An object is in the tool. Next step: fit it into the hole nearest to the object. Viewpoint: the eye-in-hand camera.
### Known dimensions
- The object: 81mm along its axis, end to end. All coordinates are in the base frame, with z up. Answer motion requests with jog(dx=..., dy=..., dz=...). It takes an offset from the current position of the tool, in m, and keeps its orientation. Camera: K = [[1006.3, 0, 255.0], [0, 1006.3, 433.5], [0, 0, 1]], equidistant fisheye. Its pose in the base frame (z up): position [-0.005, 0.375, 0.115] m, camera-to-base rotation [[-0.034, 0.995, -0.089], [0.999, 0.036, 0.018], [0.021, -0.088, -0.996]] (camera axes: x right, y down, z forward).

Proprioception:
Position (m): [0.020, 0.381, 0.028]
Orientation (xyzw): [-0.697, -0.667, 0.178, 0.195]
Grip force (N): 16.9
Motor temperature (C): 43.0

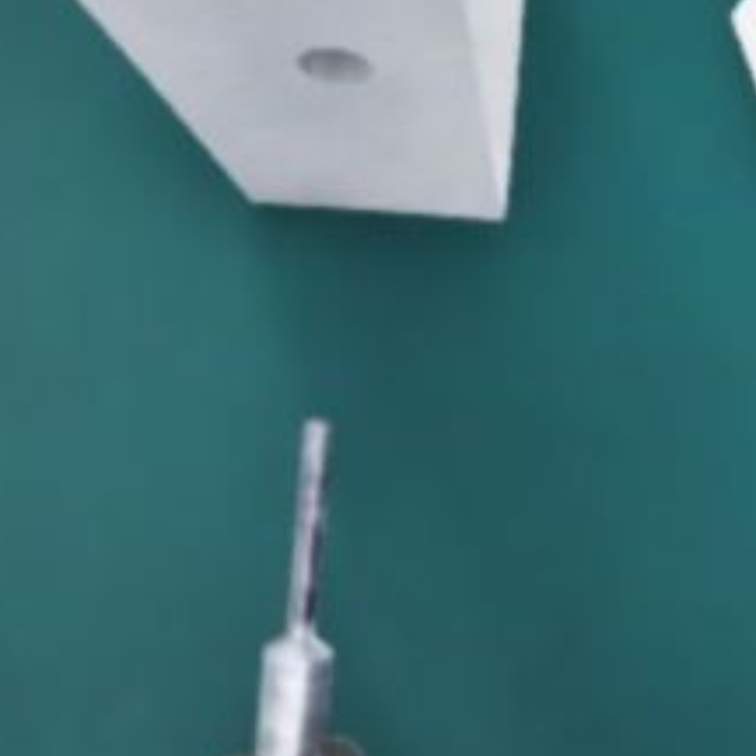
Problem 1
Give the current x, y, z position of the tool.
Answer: [0.020, 0.381, 0.028]

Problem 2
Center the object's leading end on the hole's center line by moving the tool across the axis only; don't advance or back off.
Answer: jog(dx=0.000, dy=-0.003, dz=0.004)
